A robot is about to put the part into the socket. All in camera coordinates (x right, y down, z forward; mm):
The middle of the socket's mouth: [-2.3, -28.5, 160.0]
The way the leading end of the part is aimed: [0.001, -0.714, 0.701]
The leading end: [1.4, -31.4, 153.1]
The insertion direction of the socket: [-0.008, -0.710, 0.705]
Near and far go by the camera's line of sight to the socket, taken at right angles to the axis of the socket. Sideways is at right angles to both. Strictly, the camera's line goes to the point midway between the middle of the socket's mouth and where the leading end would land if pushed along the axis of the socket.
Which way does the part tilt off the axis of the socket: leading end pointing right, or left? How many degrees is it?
1 degree right
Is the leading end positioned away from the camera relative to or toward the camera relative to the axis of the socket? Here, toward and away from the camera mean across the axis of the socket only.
toward
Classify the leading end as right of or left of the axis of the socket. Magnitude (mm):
4 mm right
